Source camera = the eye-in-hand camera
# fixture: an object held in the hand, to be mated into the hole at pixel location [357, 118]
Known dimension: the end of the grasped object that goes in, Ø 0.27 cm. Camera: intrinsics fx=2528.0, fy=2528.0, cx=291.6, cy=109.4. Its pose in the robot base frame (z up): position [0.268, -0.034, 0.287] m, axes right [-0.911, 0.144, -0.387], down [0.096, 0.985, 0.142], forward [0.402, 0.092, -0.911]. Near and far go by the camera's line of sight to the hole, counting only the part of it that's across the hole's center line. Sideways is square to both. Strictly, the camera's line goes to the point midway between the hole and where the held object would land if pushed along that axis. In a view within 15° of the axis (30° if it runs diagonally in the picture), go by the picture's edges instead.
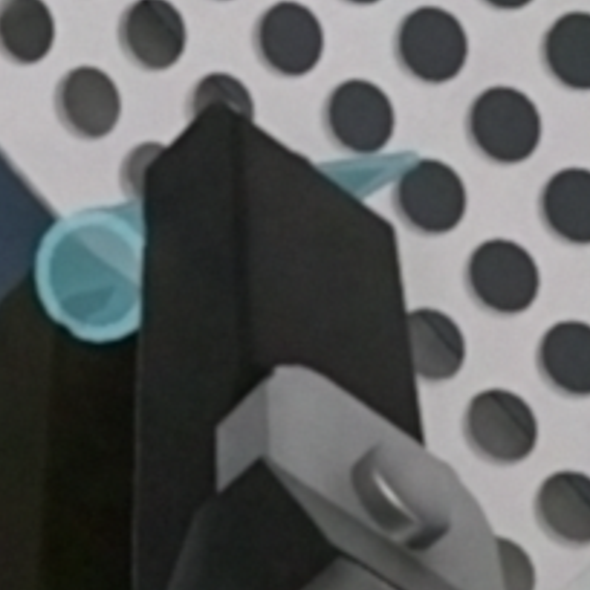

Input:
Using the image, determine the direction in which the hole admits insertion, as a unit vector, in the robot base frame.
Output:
[0.00, 0.00, -1.00]
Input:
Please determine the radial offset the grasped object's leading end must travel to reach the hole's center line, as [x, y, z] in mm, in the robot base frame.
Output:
[6.2, -4.2, 0.0]
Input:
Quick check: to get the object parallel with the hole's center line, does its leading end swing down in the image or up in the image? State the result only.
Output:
up
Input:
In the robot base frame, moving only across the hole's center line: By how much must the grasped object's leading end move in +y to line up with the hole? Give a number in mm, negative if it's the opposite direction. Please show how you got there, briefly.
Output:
Move down in the image ≈ -5.8 mm, along [-0.28, 0.96, 0.00]
Move away from the camera ≈ 4.7 mm, along [0.96, 0.28, 0.00]
y: -5.8 × 0.96 + 4.7 × 0.28 = -4.3 mm
=> -4.3
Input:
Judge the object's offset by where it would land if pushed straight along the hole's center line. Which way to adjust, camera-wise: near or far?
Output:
Far.
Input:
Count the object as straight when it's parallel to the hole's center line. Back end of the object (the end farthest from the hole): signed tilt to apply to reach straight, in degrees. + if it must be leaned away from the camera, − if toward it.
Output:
2°
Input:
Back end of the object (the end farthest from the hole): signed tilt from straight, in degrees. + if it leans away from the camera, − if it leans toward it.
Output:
-2°
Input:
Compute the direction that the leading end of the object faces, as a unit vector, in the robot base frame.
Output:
[0.02, 0.04, -1.00]
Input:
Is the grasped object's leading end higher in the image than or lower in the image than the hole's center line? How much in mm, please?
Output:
lower, 5.8 mm
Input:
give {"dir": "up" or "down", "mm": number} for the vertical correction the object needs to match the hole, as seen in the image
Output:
{"dir": "up", "mm": 5.8}
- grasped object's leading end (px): (412, 158)
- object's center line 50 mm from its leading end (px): (202, 233)
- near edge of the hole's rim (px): (391, 103)
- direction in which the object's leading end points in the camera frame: [0.37, -0.10, 0.92]
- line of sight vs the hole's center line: 23 degrees
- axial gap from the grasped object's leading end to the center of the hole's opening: 2.5 mm
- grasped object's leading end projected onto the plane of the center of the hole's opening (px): (421, 154)
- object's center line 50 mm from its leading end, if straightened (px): (193, 260)
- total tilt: 3 degrees
